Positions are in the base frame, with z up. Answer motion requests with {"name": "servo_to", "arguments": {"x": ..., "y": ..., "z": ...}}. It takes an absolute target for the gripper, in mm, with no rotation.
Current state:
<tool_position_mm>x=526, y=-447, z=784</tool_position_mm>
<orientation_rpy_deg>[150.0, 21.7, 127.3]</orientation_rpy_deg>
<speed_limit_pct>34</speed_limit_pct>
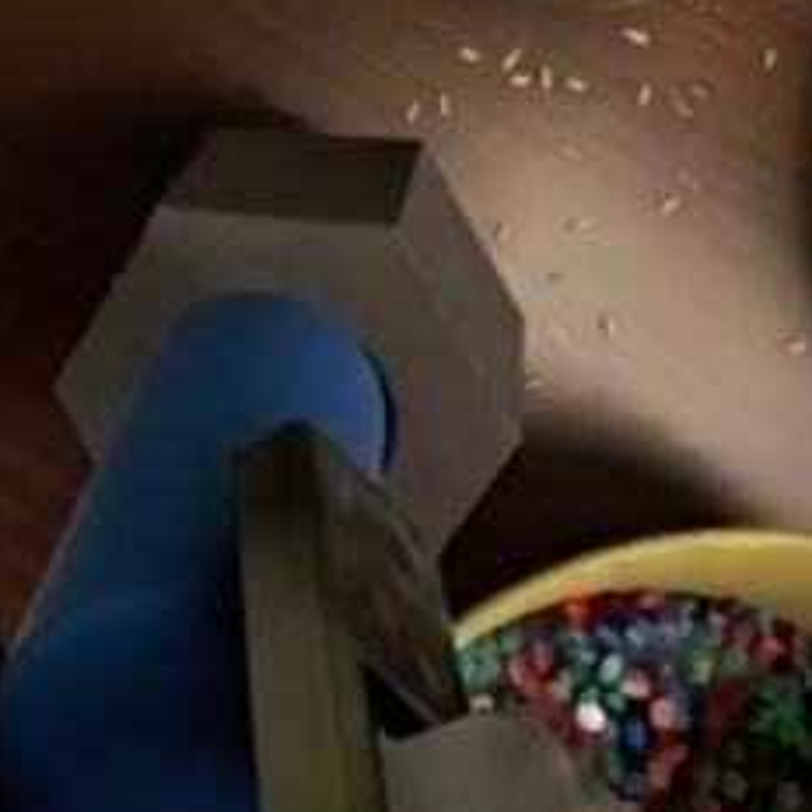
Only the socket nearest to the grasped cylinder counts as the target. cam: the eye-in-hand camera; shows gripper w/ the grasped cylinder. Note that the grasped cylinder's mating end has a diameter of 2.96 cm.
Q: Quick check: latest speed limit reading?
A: 34%
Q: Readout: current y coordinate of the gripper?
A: -447
